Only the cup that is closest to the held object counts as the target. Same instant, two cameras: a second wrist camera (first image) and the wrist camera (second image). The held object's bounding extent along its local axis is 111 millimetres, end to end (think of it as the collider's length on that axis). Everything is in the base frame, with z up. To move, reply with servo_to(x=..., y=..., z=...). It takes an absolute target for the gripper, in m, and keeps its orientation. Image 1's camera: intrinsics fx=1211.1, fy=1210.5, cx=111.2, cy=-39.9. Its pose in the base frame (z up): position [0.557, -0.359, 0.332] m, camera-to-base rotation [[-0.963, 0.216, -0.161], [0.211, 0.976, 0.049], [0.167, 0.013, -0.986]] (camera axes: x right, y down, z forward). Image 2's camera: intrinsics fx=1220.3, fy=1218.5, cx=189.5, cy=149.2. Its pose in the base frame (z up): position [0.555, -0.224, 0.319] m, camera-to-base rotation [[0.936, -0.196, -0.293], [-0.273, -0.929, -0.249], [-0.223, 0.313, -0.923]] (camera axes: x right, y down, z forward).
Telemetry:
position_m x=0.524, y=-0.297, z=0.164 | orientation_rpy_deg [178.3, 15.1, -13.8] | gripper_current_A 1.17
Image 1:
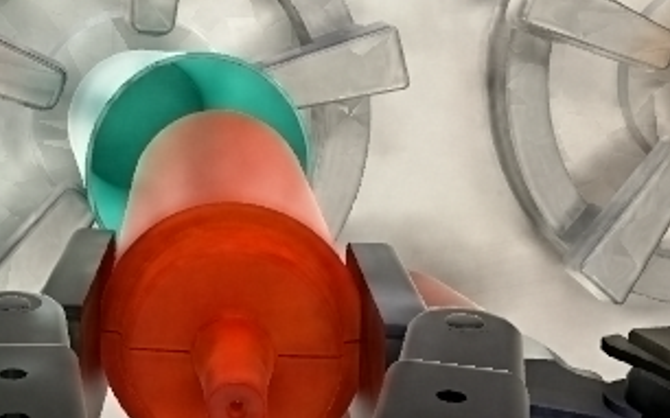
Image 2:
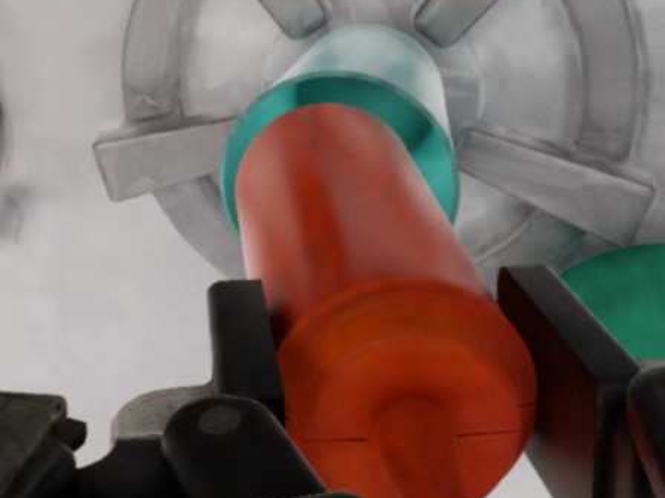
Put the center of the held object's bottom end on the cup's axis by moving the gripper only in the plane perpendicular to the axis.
servo_to(x=0.524, y=-0.301, z=0.164)
